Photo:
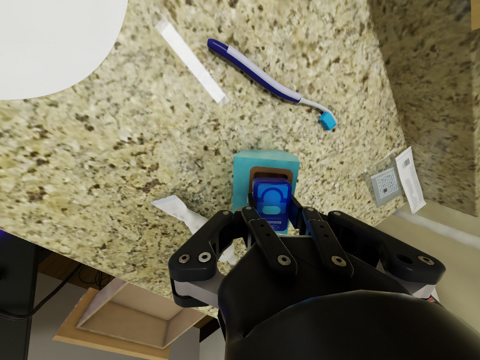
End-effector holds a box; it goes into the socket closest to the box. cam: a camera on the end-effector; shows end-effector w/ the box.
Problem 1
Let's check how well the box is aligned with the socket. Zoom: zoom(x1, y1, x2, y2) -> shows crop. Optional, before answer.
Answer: zoom(210, 140, 310, 240)
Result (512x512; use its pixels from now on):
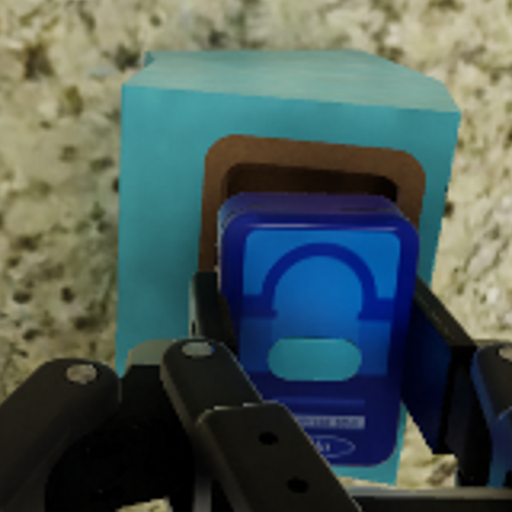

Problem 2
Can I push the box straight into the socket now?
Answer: No. Tilt the box's tail end 11 degrees left and 3 degrees away from the camera, pivoting on its leading end. Shift the box 1.0 mm left and 2.8 mm towards the camera. Then slide it straight in.

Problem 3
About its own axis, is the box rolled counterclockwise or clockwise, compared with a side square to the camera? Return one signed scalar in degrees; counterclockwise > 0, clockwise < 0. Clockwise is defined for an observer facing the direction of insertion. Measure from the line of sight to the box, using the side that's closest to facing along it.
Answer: -21

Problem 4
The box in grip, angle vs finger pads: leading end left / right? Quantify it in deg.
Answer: right, 2 degrees

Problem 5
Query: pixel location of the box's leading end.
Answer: [300, 311]

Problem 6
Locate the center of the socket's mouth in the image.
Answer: [299, 285]

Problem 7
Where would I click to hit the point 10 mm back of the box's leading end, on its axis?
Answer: [307, 331]

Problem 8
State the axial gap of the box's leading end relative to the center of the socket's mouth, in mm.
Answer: 7.2 mm

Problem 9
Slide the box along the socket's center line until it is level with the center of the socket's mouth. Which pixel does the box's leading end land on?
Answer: [302, 296]

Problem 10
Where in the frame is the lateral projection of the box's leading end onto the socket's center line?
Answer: [297, 299]

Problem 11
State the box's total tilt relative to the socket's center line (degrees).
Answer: 12 degrees
